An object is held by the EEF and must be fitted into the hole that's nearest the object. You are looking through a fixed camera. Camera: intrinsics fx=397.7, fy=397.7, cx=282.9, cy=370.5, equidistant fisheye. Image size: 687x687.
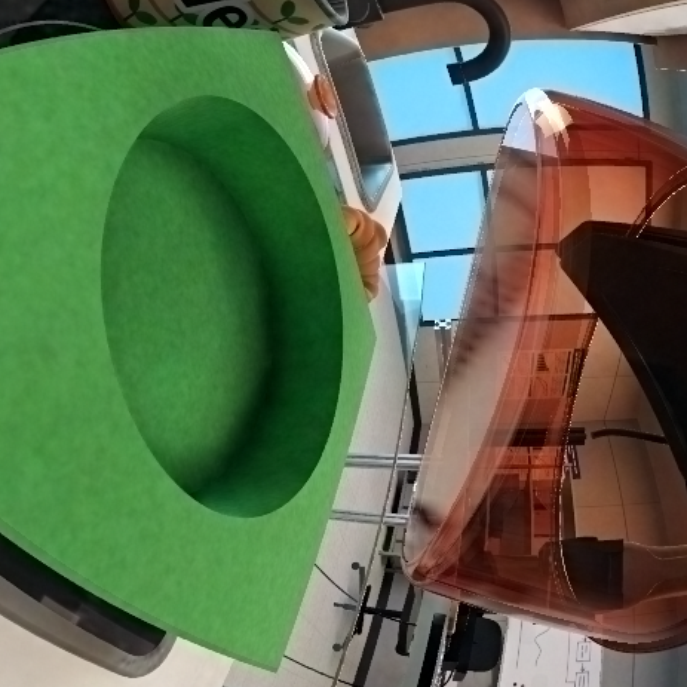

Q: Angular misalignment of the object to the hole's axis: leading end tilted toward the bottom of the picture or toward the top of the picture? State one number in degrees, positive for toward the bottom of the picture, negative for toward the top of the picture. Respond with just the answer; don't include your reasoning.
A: -18

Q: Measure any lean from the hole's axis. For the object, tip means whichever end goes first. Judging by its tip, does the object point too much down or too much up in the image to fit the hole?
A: up

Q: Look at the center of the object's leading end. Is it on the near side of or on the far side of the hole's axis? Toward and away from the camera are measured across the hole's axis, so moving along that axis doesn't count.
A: Near side

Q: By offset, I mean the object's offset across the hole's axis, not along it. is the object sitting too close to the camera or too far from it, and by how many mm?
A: too close to the camera, 2 mm

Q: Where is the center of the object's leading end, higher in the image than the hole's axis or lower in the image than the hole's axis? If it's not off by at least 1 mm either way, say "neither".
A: Lower

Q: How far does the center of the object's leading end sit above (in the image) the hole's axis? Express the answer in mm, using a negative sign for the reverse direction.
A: -9

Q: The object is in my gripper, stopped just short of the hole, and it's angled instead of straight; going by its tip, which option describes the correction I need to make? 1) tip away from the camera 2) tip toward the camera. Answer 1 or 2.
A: 1

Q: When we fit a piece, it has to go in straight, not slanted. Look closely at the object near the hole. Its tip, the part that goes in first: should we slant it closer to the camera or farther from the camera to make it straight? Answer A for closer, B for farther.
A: B

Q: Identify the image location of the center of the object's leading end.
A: (468, 333)

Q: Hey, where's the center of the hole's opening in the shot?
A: (274, 300)

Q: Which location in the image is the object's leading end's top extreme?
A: (505, 116)

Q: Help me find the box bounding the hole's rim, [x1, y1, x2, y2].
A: [103, 97, 343, 518]

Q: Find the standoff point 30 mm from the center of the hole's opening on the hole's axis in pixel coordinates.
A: (429, 284)

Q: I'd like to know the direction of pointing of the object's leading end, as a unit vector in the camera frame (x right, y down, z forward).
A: [-0.91, -0.27, 0.32]

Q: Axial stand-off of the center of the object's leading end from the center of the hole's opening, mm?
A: 36 mm

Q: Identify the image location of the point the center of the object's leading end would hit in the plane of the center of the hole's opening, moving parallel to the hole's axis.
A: (273, 344)
